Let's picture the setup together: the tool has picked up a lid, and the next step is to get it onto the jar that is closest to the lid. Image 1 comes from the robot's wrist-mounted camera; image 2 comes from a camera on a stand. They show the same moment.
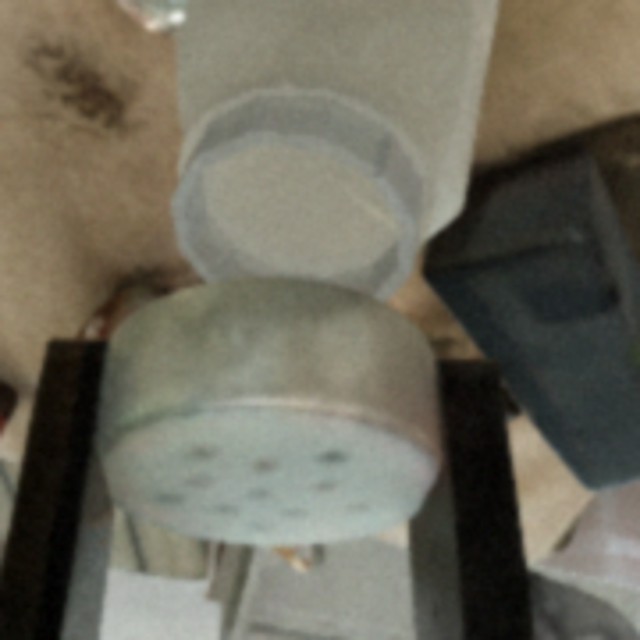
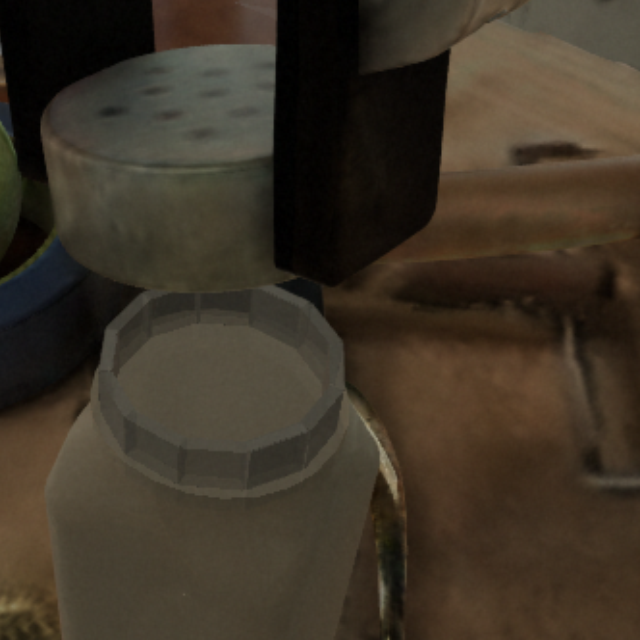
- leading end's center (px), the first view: [265, 373]
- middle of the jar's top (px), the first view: [289, 238]
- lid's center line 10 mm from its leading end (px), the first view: [263, 444]
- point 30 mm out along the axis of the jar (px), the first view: [236, 404]
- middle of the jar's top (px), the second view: [221, 356]
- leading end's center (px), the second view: [215, 216]
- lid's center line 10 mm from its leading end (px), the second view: [210, 143]
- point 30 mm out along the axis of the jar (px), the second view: [233, 189]
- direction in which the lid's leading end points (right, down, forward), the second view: [0.13, 0.80, 0.58]
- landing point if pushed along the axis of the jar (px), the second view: [207, 350]
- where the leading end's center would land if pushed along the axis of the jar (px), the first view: [305, 239]

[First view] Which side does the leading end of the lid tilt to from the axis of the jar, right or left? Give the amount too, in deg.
13° left

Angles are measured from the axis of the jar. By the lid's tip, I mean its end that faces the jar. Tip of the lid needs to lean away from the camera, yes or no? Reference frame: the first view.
Yes

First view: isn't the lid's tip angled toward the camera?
yes

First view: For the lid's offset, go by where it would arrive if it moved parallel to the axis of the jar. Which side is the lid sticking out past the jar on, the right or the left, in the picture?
right

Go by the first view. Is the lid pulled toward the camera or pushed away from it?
pulled
